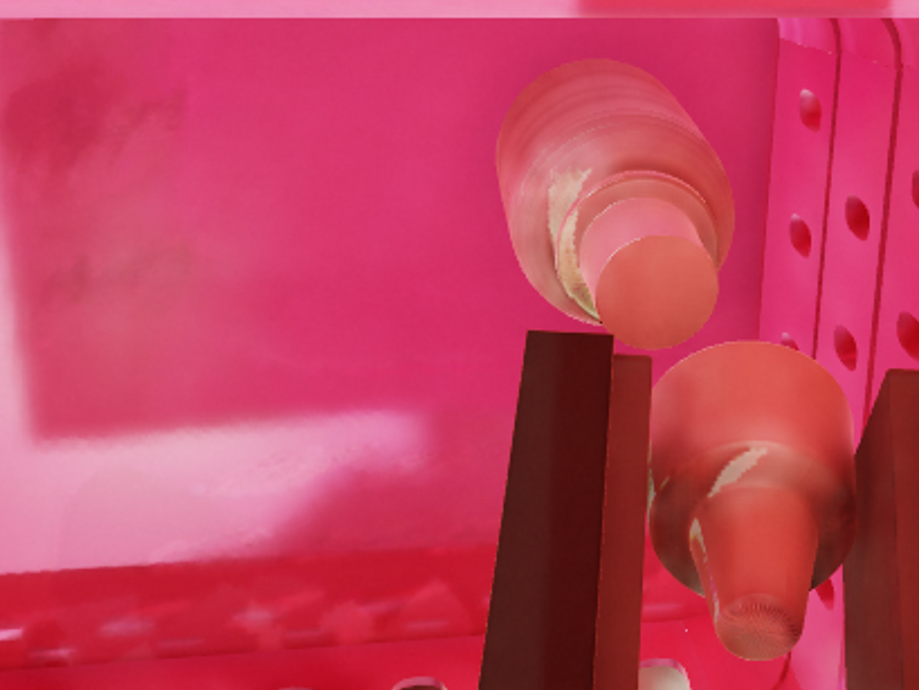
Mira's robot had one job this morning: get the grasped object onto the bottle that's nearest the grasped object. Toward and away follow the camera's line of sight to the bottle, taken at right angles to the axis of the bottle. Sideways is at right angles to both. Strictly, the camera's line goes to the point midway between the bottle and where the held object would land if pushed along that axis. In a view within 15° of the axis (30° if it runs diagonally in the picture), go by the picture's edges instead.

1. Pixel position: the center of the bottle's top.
(657, 293)
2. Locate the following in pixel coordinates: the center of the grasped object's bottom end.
(746, 425)
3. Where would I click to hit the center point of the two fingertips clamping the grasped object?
(754, 424)
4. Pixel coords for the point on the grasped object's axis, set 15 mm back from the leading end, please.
(753, 537)
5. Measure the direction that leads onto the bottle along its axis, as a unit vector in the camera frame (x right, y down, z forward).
[-0.19, -0.32, 0.93]
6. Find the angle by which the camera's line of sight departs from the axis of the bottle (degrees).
26
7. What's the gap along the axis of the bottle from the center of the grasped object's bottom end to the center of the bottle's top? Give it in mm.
23 mm
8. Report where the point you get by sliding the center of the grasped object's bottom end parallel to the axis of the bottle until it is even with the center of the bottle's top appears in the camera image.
(694, 320)
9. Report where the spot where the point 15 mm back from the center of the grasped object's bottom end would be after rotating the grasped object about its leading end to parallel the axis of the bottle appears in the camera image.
(790, 514)
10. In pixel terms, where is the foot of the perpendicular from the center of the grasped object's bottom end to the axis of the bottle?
(704, 395)
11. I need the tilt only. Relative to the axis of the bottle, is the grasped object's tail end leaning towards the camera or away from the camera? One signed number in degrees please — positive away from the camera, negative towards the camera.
3
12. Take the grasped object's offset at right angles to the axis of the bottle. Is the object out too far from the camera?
Yes
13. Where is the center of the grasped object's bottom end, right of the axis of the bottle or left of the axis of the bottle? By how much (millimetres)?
2 mm right
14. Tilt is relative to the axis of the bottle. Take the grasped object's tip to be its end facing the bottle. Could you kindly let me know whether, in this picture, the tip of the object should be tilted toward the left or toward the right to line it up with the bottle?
The tip should be tilted toward the left.
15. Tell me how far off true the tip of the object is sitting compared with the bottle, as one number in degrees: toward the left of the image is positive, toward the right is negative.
-13°
